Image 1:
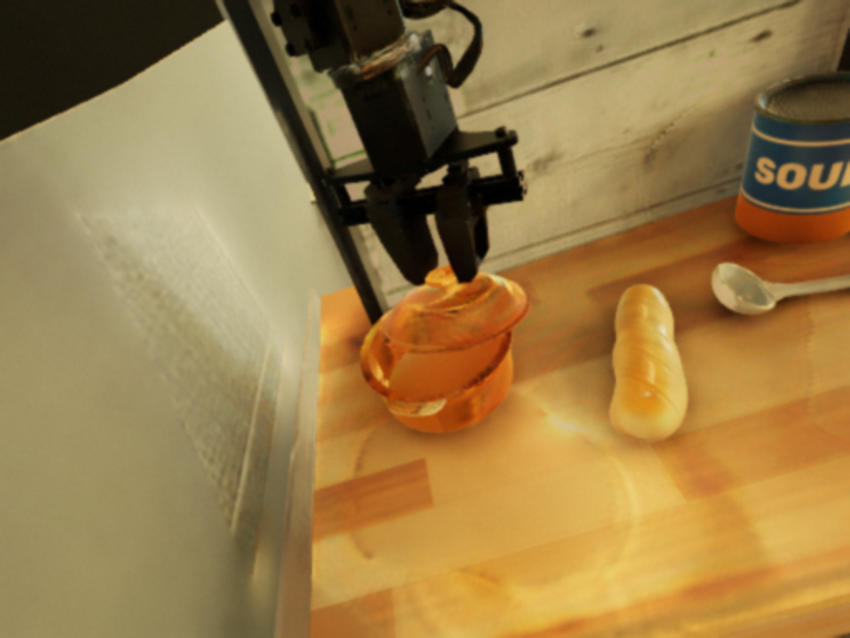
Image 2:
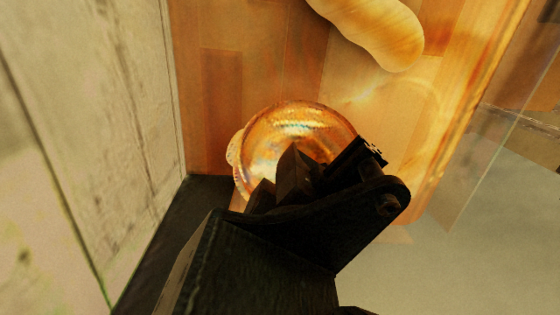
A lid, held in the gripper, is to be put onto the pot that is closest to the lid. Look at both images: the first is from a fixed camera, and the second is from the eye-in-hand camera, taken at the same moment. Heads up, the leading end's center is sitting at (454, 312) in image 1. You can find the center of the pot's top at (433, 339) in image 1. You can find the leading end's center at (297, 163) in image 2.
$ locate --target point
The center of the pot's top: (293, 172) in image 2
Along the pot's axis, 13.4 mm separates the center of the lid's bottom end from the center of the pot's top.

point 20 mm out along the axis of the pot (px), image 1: (424, 313)
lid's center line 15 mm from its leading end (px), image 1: (447, 288)
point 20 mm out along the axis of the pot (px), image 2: (297, 188)
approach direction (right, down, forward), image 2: [-0.07, -0.49, 0.87]
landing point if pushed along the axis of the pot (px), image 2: (295, 153)
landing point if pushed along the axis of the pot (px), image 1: (459, 329)

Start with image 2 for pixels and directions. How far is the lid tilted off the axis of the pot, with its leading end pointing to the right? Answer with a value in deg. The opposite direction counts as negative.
12

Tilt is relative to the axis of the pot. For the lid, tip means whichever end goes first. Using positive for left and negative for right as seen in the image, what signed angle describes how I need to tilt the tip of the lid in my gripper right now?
12°

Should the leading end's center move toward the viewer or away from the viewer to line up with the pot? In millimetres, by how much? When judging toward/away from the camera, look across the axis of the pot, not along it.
15.0 mm away

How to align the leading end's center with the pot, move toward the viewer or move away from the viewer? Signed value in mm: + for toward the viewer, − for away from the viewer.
-15.0

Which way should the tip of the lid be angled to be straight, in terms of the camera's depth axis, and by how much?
Toward the camera, 7°

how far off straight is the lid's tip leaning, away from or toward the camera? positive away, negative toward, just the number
+7°
